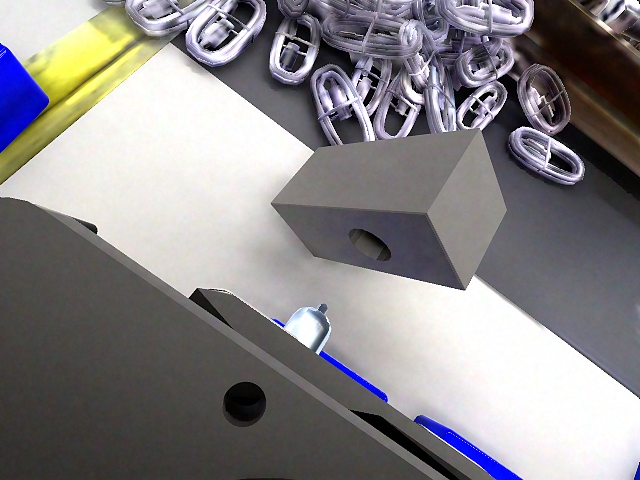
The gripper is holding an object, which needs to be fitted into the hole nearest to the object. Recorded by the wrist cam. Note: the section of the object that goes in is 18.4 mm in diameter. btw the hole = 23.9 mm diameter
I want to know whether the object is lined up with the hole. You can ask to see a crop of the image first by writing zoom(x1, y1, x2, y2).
zoom(270, 200, 450, 380)
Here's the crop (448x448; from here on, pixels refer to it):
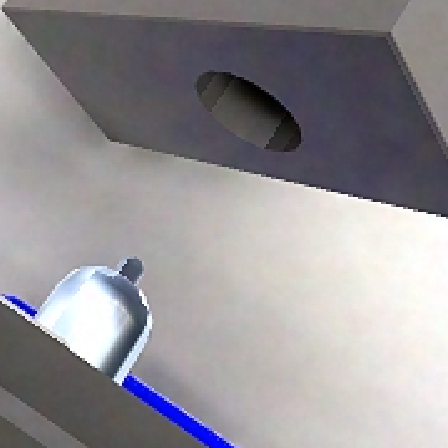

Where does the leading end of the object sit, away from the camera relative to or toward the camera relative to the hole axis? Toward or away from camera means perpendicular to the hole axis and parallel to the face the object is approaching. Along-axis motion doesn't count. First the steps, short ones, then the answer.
Leading end at (137, 259), hole at (247, 112)
Gap along the axis ≈ 37.9 mm
Pushed straight in, it lands at (244, 102)
Its miss has a component of 6.6 px toward the camera
Scale that way ≈ 2.24 px/mm
Offset = 6.6 / 2.24 = 2.9 mm
Final answer: Toward

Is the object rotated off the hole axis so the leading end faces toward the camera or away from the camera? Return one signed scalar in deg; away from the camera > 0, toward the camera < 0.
8

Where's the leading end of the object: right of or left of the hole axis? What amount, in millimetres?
Left, 1.5 mm

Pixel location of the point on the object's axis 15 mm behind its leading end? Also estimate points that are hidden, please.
(92, 328)

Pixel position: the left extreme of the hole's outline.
(196, 78)

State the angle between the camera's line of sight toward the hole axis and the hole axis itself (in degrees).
64 degrees

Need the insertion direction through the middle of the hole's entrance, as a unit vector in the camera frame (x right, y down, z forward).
[0.56, -0.74, 0.37]

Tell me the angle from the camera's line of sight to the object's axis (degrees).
68 degrees

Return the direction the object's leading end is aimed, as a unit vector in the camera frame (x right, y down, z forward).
[0.52, -0.69, 0.50]

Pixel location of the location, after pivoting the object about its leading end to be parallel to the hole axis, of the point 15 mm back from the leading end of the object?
(89, 330)
